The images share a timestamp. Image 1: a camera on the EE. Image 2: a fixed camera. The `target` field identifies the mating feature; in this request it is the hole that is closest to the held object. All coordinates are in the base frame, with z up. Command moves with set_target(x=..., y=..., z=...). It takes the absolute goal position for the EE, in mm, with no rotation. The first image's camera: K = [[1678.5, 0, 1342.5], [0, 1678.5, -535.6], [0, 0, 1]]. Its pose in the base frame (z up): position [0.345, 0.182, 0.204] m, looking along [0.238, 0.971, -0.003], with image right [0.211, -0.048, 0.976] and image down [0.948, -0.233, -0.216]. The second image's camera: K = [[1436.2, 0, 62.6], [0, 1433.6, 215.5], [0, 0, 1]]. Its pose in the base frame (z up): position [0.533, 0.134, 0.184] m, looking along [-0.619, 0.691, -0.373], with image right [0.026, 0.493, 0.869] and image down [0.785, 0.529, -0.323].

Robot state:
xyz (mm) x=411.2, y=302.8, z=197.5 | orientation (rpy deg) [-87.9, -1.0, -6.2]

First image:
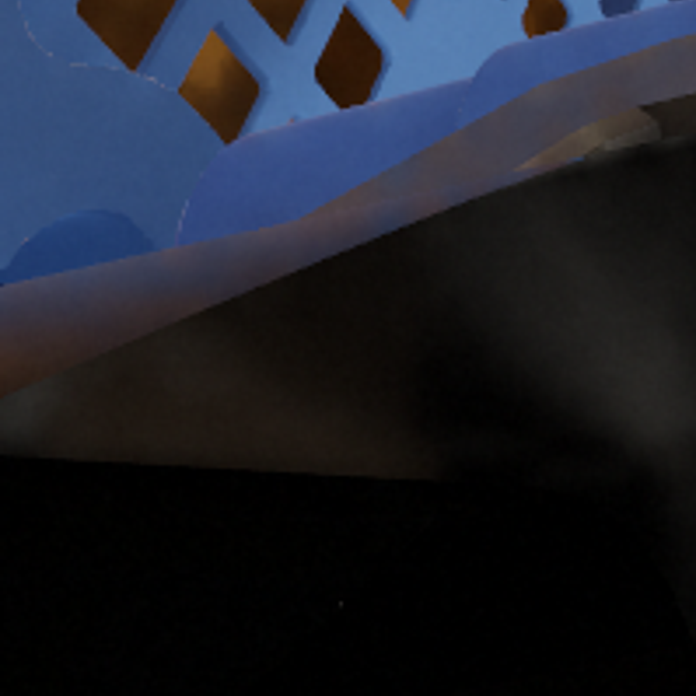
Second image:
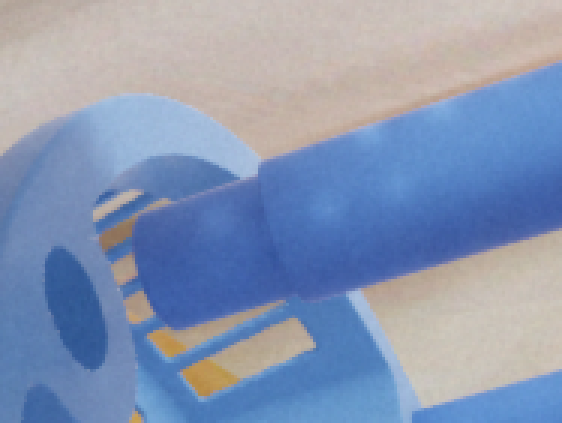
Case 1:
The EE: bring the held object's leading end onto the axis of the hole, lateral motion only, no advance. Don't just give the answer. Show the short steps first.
Now at x=411.2, y=302.8, z=197.5
Move by x=2.7, y=-1.7, z=0.0
x: 411.2 + 2.7 = 413.9
y: 302.8 - 1.7 = 301.1
z: 197.5 + 0.0 = 197.5
=> set_target(x=413.9, y=301.1, z=197.5)
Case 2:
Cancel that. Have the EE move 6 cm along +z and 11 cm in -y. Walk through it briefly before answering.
Now at x=411.2, y=302.8, z=197.5
Move by x=0.0, y=-110.0, z=60.0
x: 411.2 + 0.0 = 411.2
y: 302.8 - 110.0 = 192.8
z: 197.5 + 60.0 = 257.5
=> set_target(x=411.2, y=192.8, z=257.5)
